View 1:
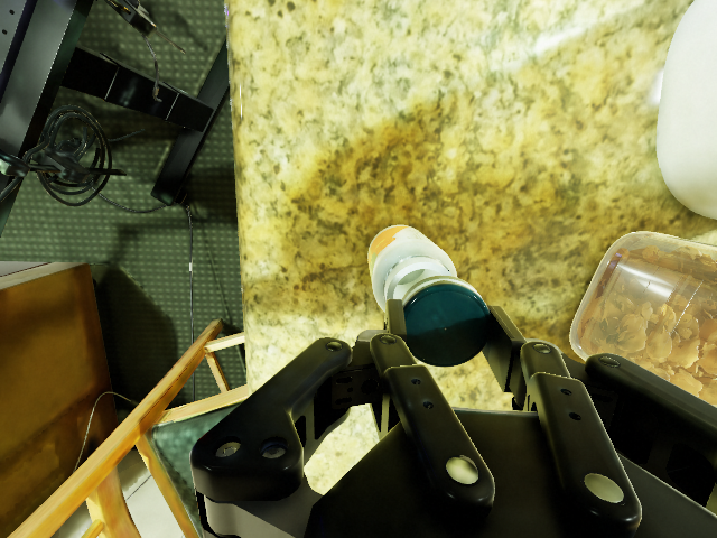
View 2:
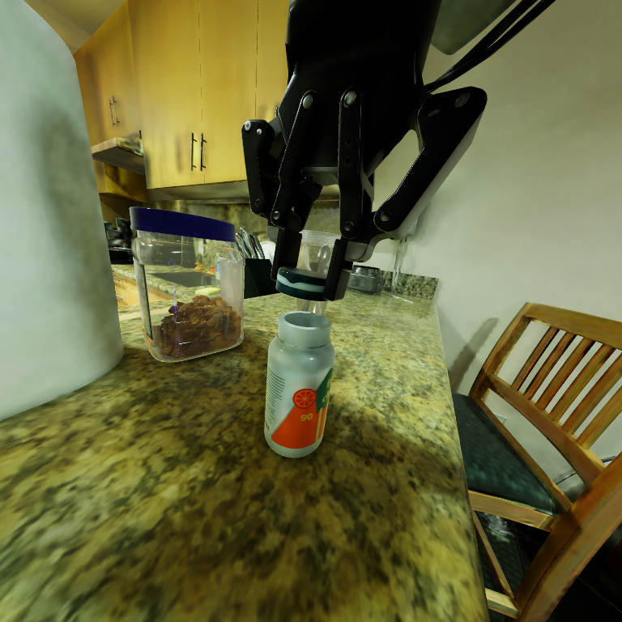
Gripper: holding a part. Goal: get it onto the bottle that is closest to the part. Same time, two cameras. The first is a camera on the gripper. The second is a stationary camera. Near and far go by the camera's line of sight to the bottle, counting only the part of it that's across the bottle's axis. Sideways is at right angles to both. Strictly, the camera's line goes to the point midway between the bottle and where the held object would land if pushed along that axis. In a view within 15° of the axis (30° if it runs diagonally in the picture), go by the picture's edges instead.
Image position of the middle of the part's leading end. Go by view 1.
(440, 315)
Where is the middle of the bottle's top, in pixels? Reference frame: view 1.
(422, 297)
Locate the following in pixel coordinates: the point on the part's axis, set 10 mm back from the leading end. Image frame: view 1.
(443, 324)
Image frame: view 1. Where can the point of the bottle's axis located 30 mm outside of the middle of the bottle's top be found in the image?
(434, 320)
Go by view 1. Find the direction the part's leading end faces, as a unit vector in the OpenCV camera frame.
[0.08, -0.29, 0.95]
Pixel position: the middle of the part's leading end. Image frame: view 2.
(303, 292)
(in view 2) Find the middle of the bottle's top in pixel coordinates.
(305, 319)
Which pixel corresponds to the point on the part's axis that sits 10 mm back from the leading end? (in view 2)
(306, 278)
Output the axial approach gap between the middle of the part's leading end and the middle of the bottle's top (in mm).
18.1
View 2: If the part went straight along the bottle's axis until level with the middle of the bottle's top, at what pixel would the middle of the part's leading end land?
(301, 316)
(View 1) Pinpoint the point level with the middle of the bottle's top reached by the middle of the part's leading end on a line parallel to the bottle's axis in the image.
(432, 302)
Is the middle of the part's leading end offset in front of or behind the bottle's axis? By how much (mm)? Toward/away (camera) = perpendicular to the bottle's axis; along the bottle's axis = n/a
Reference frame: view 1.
4.8 mm behind
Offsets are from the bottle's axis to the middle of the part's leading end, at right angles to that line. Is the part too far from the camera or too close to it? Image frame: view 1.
Too far from the camera, by 4.8 mm.
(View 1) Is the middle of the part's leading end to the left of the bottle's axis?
No
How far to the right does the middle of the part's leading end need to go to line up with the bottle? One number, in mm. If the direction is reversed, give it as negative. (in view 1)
-3.3
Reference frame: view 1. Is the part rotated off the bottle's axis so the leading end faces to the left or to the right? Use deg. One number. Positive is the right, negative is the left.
+5
